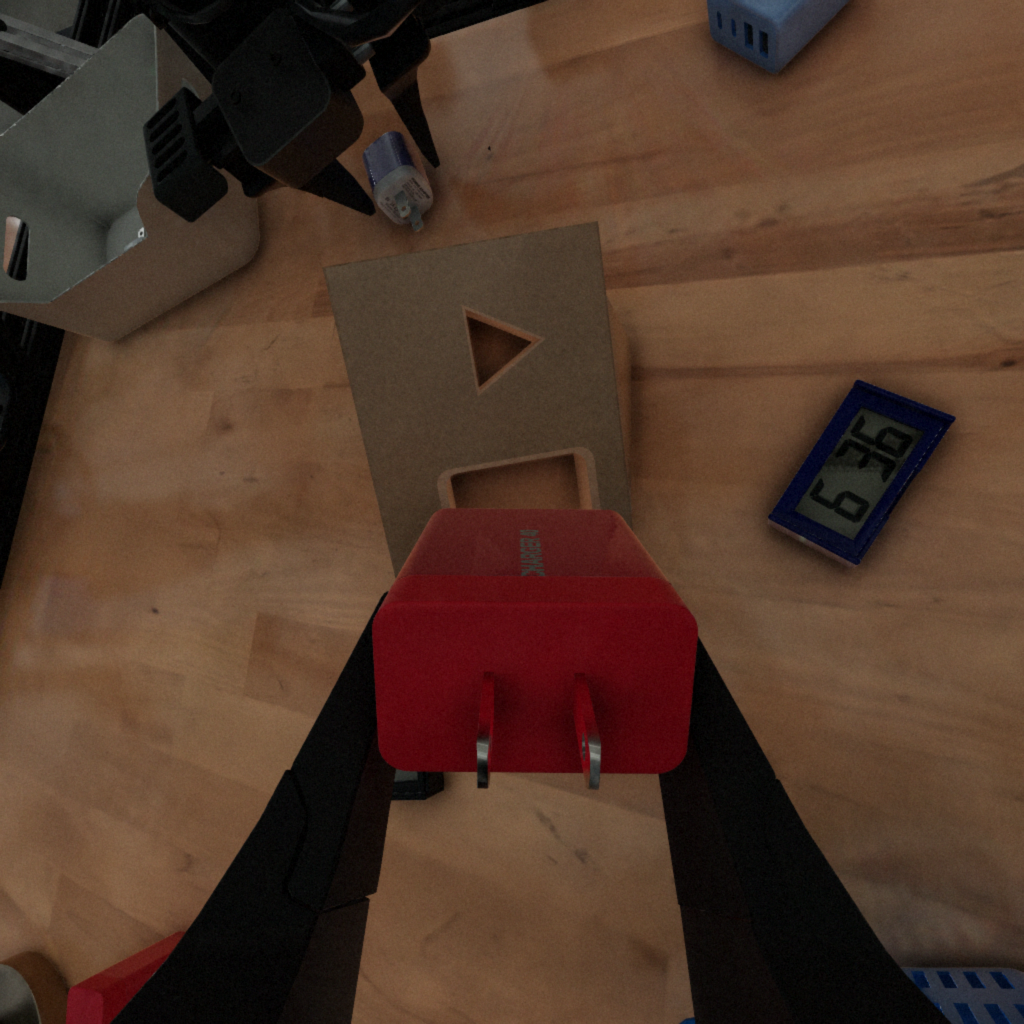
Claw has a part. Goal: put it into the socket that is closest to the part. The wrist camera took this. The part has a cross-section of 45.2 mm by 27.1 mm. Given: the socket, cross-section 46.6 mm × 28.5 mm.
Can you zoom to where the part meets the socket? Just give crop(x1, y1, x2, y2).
crop(310, 370, 860, 920)
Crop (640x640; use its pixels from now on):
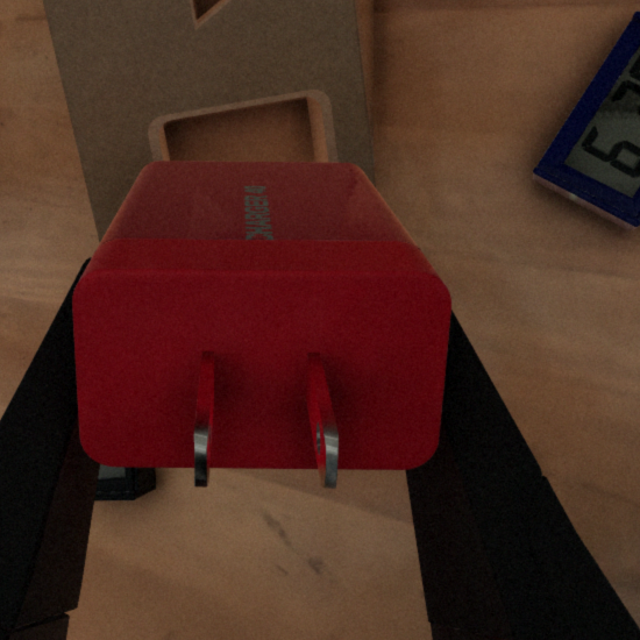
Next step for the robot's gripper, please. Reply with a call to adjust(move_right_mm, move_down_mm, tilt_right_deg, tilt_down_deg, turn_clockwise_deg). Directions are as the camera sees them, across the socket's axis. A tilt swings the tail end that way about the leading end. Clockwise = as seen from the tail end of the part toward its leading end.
adjust(3.6, 0.2, 4, 1, -10)
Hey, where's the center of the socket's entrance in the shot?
(245, 157)
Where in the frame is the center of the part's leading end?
(251, 225)
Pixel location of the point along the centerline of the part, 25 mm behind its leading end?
(254, 274)
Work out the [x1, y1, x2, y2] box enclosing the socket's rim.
[155, 94, 332, 217]
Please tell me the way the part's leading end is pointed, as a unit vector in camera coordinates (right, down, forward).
[0.00, -0.24, 0.97]
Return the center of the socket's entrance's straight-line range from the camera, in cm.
18.9 cm
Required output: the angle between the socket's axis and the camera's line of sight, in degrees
15
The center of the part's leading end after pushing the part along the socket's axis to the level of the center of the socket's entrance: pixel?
(233, 156)
